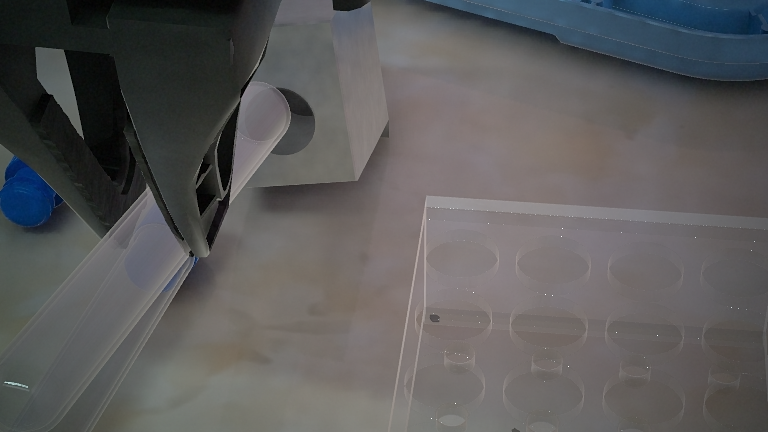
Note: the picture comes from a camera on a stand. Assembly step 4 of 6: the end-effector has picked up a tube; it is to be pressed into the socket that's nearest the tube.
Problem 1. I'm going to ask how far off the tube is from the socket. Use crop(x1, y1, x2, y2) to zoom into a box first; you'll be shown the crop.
crop(180, 0, 390, 210)
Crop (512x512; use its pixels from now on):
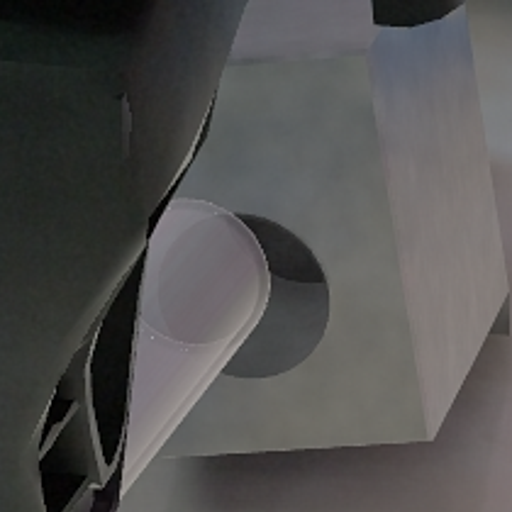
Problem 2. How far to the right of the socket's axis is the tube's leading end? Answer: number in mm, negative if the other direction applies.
-3.0
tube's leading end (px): [191, 276]
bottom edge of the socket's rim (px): [245, 378]
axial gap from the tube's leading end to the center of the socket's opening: 7.9 mm
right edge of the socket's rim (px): [330, 302]
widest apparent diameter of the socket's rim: 178 px
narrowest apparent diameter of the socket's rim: 159 px
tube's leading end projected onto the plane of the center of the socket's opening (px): [211, 246]
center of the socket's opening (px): [243, 296]
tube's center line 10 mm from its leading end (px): [163, 309]
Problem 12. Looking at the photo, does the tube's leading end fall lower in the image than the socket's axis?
no
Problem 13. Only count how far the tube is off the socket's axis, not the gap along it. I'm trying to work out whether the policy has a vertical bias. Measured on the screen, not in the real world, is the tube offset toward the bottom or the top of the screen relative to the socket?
Top
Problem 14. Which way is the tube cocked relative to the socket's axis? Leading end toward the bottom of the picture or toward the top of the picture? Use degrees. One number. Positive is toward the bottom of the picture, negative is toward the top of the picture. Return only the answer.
+3
